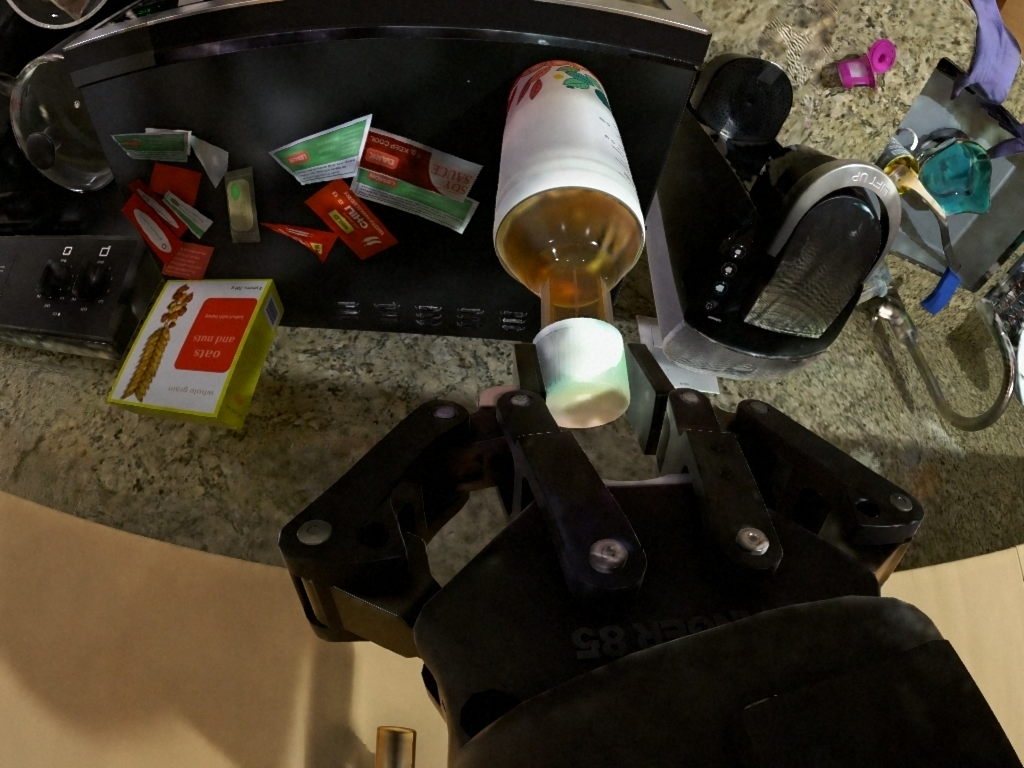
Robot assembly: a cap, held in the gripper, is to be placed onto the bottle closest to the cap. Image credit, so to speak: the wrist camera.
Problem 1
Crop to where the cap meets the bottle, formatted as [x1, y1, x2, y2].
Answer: [460, 280, 630, 450]
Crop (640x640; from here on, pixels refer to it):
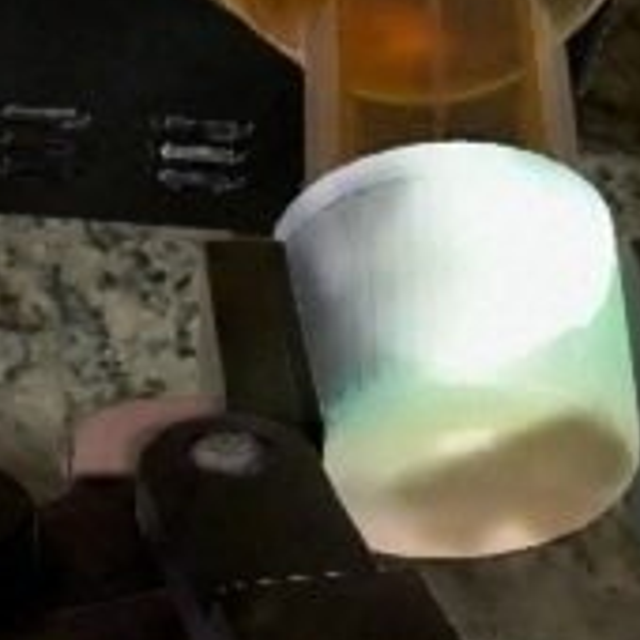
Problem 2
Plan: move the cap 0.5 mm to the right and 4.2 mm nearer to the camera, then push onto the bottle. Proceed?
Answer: No. That move goes the wrong way. Move the cap 0.5 mm to the right and 4.2 mm further from the camera. Then slide it straight on.
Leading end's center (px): (441, 248)
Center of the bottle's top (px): (444, 210)
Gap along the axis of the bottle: 7.8 mm
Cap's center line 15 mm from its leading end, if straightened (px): (450, 384)
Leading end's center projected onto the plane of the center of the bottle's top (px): (437, 182)
